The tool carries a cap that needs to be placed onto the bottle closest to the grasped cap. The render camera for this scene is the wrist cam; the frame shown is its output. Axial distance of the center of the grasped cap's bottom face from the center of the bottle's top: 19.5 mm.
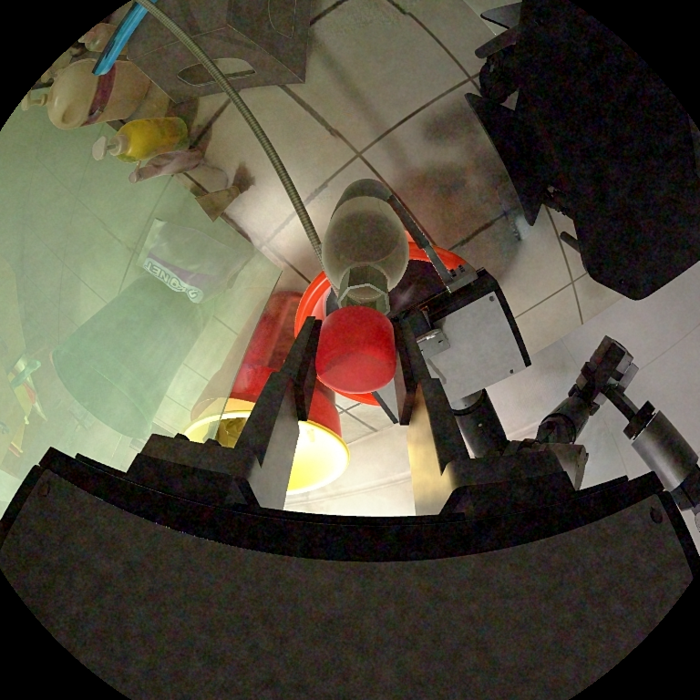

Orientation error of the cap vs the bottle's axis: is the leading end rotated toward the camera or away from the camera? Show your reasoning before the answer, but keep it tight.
Leading end at [357, 331]
20 mm back along its center line: [355, 367]
If it were straight, that would be at [355, 364]
The difference has a component of 3.2 px away from the camera
At about 1.84 px/mm, that's 3.2 / 1.84 = 1.7 mm
Its back end leans asin(1.7 / 20) = 5° that way, so its leading end points toward the camera
=> Toward
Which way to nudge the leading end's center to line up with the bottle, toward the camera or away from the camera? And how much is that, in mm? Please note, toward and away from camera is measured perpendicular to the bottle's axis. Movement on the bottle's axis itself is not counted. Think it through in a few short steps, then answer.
Leading end at [357, 331], bottle at [363, 306]
Gap along the axis ≈ 19.5 mm
Pushed straight on, it lands at [358, 306]
Its miss has a component of 0.6 px away from the camera
Scale that way ≈ 1.72 px/mm
Offset = 0.6 / 1.72 = 0.3 mm
=> Toward, 0.3 mm
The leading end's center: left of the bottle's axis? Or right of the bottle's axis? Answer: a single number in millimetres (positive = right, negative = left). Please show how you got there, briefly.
Leading end at [357, 331], bottle at [363, 306]
Gap along the axis ≈ 19.5 mm
Pushed straight on, it lands at [358, 306]
Its miss has a component of 5.5 px left
Scale that way ≈ 2.06 px/mm
Offset = 5.5 / 2.06 = 2.7 mm
=> -2.7
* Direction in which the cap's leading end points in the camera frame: [0.05, -0.73, 0.68]
